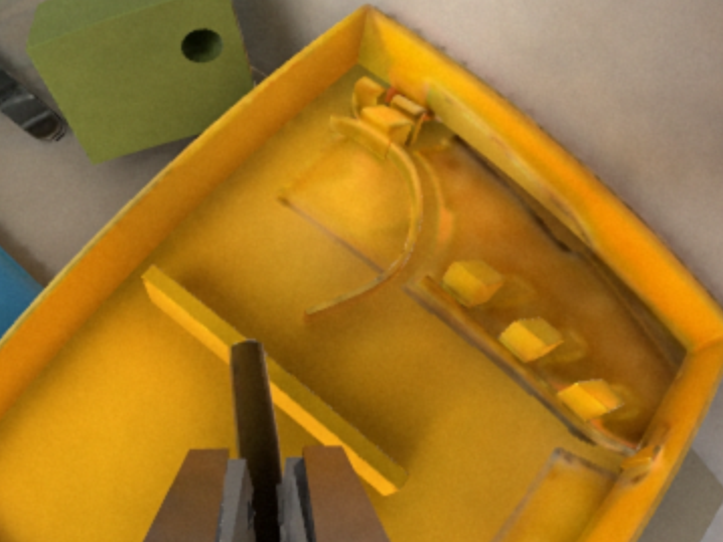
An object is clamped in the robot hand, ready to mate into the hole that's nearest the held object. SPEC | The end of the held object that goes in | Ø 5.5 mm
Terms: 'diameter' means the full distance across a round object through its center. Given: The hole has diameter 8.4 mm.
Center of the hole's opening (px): (202, 46)
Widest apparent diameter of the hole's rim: 43 px
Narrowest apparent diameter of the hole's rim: 34 px
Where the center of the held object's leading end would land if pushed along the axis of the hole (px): (204, 53)
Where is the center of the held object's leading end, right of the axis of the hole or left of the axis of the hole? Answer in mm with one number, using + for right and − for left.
0.2
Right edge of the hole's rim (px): (223, 43)
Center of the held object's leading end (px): (245, 344)
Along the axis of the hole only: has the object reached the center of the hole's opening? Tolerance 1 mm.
No
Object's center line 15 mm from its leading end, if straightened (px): (260, 451)
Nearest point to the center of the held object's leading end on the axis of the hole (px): (242, 337)
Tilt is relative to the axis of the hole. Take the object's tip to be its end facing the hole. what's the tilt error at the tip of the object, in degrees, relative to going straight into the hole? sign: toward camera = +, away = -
+11°
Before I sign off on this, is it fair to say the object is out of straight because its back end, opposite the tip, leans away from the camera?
Yes
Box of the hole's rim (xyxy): [181, 28, 223, 63]
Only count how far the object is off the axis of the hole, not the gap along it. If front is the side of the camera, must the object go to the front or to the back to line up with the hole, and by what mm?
To the front, 1.9 mm.
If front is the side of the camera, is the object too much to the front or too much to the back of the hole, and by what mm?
Too much to the back, 1.9 mm.
